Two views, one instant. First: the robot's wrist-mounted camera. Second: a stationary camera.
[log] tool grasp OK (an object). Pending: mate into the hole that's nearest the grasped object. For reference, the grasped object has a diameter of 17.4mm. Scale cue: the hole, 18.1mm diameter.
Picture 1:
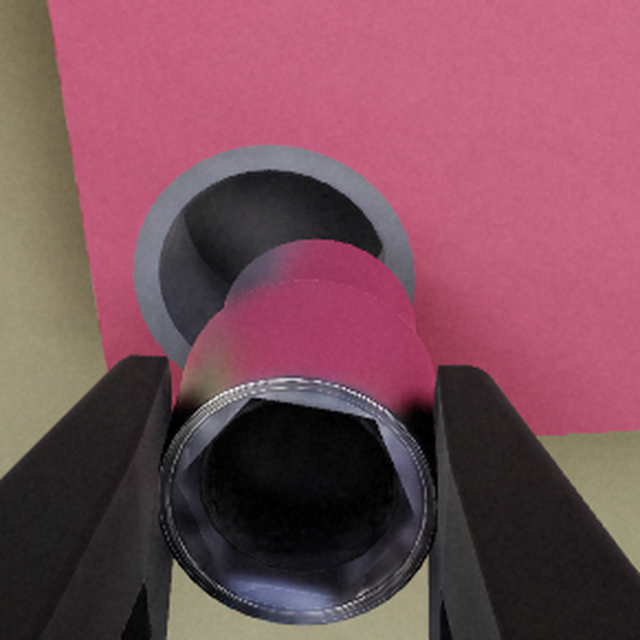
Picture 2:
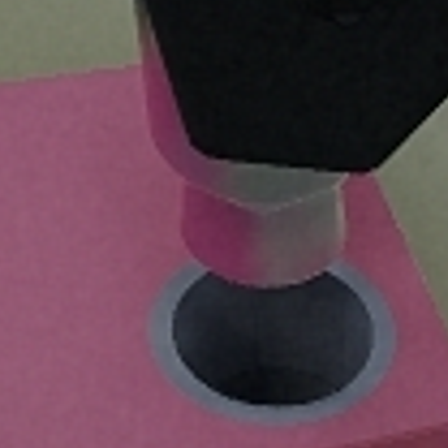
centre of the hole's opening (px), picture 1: (273, 277)
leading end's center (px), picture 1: (318, 326)
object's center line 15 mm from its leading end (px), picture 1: (306, 426)
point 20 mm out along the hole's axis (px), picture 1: (249, 399)
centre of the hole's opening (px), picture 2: (274, 330)
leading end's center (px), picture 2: (263, 228)
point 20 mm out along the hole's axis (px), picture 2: (266, 151)
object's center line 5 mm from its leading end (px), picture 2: (261, 182)
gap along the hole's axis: 0.008 m
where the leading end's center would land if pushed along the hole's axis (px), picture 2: (266, 297)
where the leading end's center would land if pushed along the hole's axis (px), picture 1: (324, 280)

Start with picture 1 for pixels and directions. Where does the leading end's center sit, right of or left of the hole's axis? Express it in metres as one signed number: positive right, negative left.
+0.004

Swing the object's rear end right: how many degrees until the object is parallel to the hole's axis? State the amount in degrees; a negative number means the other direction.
-0.1
